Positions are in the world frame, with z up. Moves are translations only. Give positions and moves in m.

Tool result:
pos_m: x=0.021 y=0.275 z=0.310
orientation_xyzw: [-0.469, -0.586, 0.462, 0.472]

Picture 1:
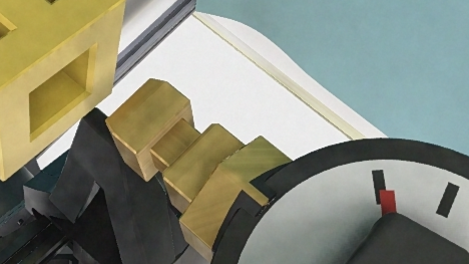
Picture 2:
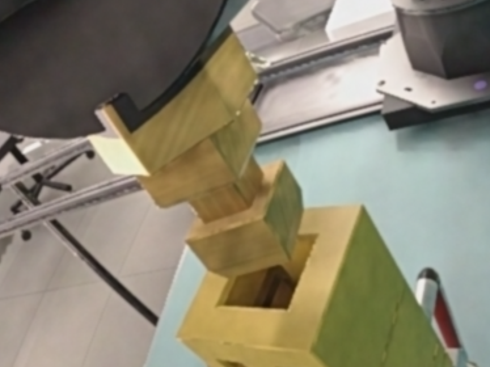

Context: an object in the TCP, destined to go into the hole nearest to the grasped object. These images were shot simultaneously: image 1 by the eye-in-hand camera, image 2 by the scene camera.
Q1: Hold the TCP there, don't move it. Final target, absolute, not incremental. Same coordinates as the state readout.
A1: x=0.021 y=0.275 z=0.310
